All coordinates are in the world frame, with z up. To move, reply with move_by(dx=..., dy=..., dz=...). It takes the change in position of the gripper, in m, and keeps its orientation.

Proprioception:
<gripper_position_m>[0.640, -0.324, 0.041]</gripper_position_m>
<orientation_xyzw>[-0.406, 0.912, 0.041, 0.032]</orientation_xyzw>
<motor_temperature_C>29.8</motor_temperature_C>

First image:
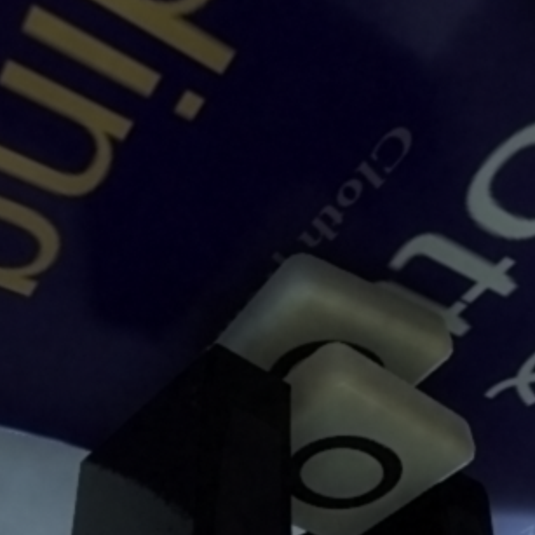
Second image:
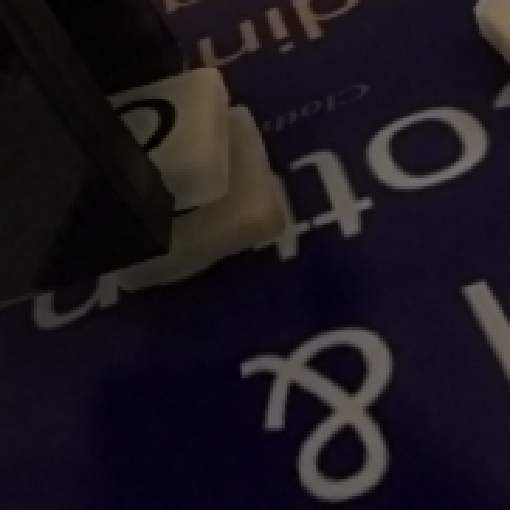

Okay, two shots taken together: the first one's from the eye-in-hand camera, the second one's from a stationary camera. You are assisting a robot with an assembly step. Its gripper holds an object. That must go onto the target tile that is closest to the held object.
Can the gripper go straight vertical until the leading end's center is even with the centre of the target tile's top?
move_by(dx=0.000, dy=0.000, dz=-0.005)
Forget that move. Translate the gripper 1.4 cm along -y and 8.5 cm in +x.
move_by(dx=0.085, dy=-0.014, dz=0.000)
